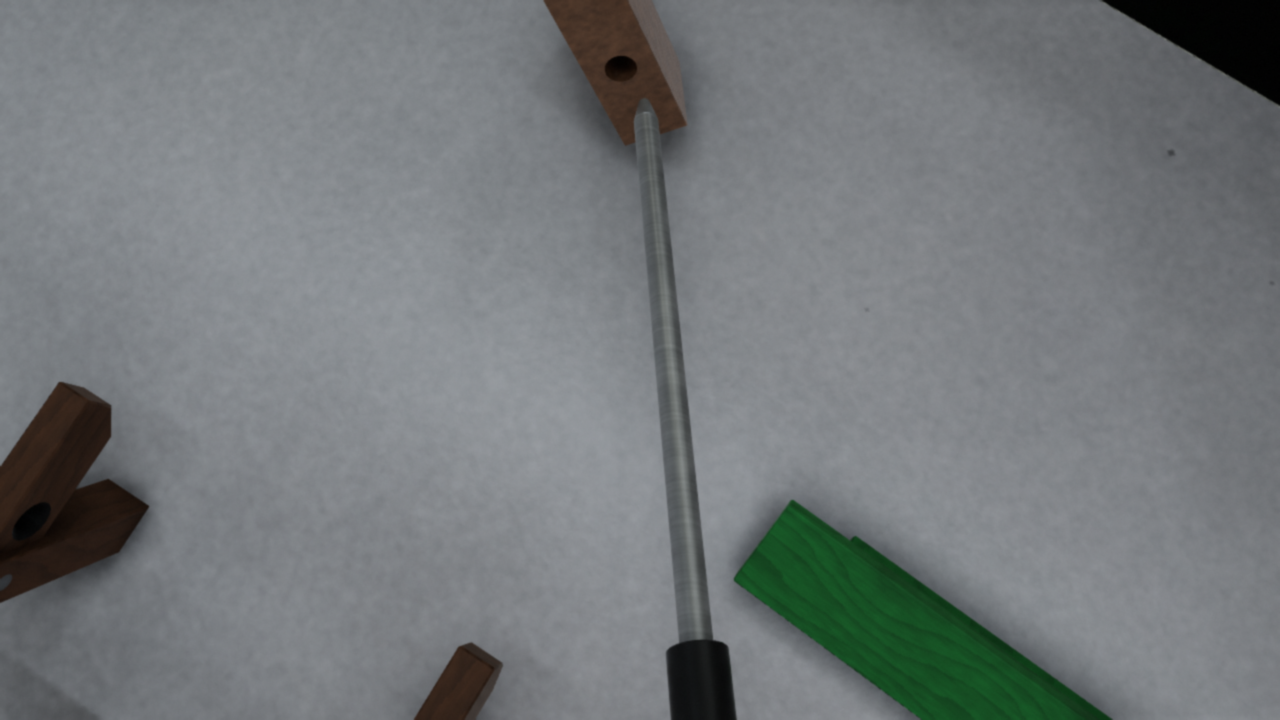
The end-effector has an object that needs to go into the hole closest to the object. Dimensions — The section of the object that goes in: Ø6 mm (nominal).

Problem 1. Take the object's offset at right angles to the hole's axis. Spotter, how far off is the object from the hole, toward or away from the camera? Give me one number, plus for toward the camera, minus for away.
+3.6 mm
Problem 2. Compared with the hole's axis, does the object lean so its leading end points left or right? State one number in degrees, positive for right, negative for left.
0
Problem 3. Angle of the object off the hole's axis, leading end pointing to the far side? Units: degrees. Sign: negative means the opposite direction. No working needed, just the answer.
0
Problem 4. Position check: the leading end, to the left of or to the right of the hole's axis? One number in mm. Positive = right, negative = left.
5.2
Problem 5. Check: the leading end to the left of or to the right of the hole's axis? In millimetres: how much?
5.2 mm right
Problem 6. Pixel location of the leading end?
[644, 101]
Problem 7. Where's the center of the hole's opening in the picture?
[620, 68]
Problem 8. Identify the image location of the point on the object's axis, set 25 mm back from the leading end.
[651, 174]
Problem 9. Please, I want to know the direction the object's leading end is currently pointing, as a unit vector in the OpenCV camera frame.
[-0.06, -0.83, 0.55]
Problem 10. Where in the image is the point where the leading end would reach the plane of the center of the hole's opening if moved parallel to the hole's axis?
[639, 56]
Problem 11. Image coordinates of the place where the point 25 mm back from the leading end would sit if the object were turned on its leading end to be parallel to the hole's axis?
[650, 175]
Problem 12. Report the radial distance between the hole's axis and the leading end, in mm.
6.3
